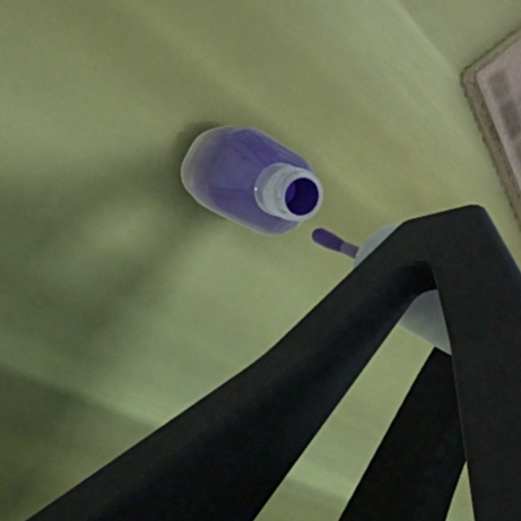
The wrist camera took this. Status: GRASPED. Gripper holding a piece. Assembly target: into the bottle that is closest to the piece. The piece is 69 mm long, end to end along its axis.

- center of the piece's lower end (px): [316, 234]
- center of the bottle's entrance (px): [302, 196]
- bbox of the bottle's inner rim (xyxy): [285, 178, 318, 215]
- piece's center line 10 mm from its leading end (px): [339, 245]
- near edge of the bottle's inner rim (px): [286, 190]
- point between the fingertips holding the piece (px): [475, 257]
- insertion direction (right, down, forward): [-0.53, -0.14, 0.83]
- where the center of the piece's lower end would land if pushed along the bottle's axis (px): [304, 229]
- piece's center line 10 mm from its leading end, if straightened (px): [339, 244]
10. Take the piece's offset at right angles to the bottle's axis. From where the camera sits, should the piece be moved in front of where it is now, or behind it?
in front
